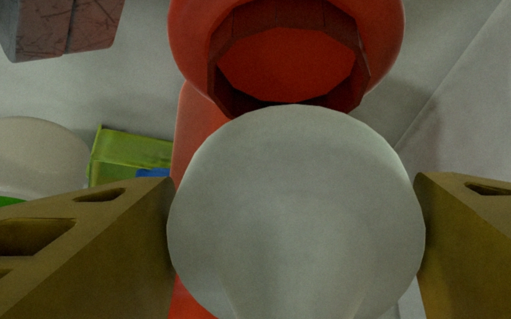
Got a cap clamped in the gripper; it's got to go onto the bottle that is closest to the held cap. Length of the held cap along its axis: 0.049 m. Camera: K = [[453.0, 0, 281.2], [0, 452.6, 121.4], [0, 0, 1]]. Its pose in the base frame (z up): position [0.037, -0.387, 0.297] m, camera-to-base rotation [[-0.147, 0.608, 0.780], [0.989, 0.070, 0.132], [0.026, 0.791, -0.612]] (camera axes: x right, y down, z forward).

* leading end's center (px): [295, 205]
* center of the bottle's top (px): [287, 86]
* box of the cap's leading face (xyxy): [183, 100, 409, 290]
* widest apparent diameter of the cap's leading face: 227 px
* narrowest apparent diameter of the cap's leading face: 188 px
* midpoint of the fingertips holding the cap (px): [294, 203]
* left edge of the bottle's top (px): [206, 90]
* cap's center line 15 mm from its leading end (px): [294, 265]
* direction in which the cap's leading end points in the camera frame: [0.04, -0.42, 0.91]
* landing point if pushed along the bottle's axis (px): [289, 92]
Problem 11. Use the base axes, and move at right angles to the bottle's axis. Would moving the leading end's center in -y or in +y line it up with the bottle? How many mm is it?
1 mm -y
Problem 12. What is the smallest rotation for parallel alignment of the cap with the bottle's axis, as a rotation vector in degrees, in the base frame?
[-7, 26, 0]
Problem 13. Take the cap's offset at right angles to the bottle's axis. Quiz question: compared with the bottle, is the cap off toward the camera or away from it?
Away from it
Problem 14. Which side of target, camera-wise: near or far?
Far.
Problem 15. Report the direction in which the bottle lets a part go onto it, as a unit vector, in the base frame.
[0.00, 0.00, -1.00]
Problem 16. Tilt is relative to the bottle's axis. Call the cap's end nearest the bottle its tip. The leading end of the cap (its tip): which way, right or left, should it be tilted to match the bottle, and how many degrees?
Left, 2°
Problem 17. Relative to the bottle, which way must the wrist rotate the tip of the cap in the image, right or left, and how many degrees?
Left, 2 degrees
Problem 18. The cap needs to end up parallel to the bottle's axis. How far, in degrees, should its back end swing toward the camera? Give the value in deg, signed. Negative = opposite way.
-27
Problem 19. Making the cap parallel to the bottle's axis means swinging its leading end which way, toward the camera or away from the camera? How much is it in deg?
27° toward
